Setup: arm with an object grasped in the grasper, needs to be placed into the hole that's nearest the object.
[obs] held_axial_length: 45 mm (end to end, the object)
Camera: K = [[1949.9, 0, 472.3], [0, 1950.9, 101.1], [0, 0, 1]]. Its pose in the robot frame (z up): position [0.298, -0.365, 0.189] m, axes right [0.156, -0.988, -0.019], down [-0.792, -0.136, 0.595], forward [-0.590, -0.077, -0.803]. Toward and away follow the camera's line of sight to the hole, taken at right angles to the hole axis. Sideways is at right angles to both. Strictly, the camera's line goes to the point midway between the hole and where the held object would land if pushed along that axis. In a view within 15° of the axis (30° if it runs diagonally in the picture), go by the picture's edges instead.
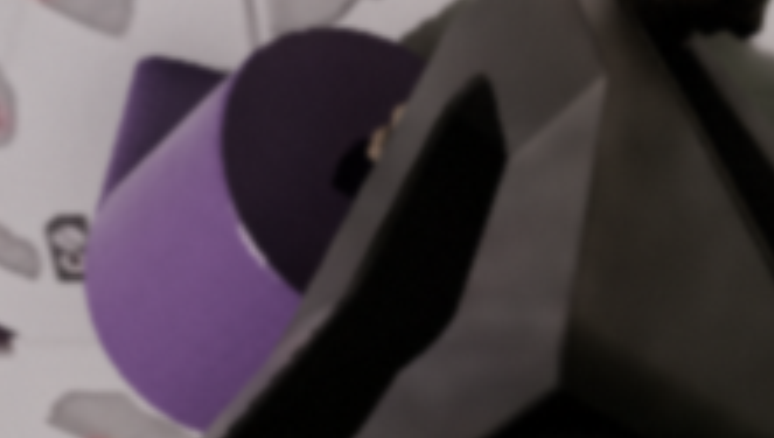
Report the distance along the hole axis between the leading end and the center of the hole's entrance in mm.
9.4 mm

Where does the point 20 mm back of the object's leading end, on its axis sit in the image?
(540, 68)

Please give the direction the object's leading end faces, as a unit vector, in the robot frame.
[-0.79, 0.48, -0.37]

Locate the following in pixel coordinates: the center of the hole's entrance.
(372, 175)

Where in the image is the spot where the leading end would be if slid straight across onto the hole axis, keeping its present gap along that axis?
(423, 133)

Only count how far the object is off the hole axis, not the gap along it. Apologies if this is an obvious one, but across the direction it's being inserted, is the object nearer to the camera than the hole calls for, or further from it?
nearer

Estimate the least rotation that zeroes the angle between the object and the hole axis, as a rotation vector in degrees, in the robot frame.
[0, 4, 5]

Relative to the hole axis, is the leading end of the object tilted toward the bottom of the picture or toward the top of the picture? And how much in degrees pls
6° up

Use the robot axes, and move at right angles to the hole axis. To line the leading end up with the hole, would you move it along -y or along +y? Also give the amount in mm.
1.7 mm -y

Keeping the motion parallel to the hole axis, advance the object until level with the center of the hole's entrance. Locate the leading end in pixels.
(352, 188)

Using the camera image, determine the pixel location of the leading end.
(403, 147)

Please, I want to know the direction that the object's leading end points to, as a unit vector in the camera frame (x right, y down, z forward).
[-0.60, 0.35, 0.73]

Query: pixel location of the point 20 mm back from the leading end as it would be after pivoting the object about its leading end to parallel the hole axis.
(526, 47)

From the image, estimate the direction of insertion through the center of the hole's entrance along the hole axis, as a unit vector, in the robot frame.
[-0.85, 0.42, -0.31]
